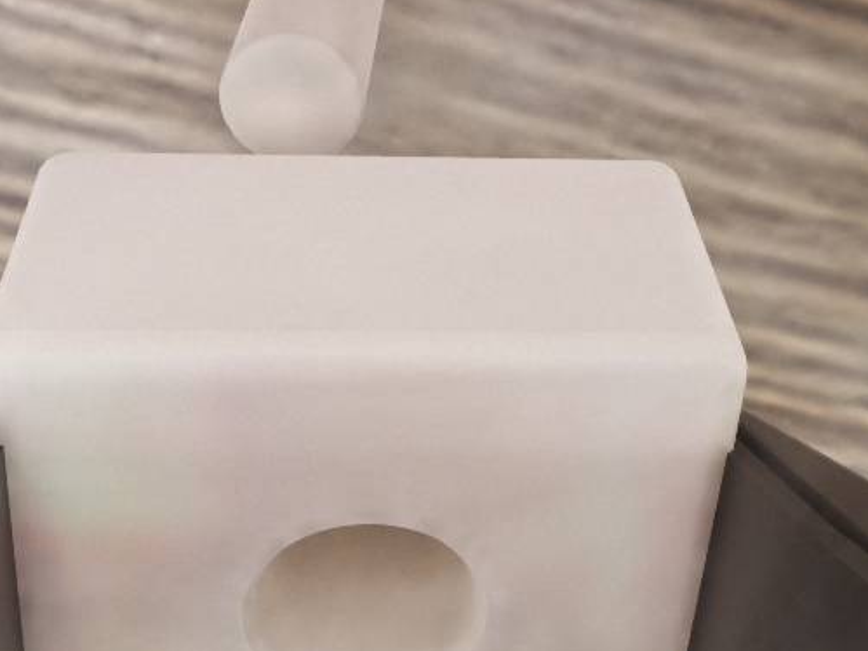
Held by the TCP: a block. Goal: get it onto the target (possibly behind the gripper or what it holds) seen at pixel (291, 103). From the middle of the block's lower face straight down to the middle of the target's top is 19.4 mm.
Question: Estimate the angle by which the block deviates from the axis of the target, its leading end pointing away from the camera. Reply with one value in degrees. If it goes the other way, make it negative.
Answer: 1.6
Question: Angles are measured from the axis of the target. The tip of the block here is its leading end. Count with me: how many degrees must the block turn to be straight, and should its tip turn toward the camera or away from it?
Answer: 1.6 degrees, toward the camera.
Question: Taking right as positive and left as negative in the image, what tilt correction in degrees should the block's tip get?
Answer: 5.4°
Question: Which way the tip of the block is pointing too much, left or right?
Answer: It points too much to the left.
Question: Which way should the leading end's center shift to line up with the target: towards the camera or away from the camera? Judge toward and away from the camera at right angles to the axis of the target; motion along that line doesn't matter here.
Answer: towards
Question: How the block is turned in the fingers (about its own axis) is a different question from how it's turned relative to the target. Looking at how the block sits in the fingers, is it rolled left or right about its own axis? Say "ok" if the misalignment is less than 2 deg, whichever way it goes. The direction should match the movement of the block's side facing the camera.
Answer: ok
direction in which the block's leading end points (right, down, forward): [-0.07, -0.52, 0.85]
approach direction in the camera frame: [0.03, -0.52, 0.85]
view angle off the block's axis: 37.4 deg
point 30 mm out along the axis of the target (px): (203, 420)
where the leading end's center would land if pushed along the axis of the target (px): (387, 206)
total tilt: 5.7 deg
